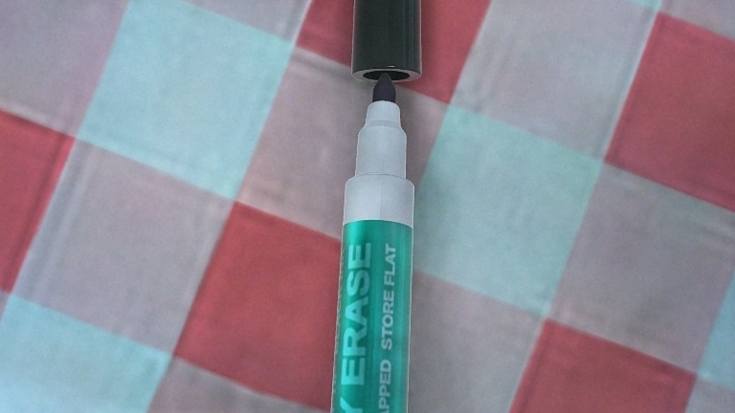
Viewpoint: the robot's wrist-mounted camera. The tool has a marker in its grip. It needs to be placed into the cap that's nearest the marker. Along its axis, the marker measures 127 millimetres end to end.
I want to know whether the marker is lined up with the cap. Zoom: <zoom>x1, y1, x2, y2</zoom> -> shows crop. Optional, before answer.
<zoom>290, 20, 480, 210</zoom>
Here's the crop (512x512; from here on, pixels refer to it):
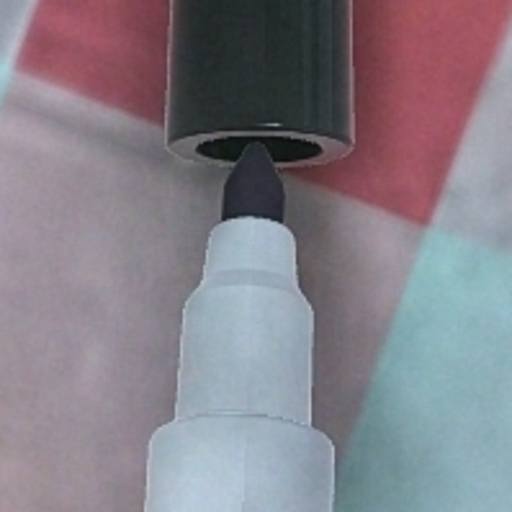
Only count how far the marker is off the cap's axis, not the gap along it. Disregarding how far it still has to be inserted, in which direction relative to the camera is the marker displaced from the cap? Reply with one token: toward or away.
toward
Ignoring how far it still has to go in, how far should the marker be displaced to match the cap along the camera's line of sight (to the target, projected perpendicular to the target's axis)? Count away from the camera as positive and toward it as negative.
+7 mm
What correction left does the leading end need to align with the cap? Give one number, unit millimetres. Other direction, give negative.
0
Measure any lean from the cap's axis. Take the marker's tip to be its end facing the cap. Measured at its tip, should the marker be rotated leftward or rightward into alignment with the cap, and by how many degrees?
Leftward, 2°
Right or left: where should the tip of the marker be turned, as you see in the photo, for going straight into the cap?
left
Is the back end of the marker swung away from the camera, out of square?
No
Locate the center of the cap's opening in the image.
(259, 149)
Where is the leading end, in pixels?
(256, 145)
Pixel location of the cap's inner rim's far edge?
(258, 162)
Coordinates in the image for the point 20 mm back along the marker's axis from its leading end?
(245, 369)
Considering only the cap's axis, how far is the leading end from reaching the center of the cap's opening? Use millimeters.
1 mm
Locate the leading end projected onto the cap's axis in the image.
(258, 162)
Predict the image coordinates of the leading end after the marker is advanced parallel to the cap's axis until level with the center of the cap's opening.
(256, 131)
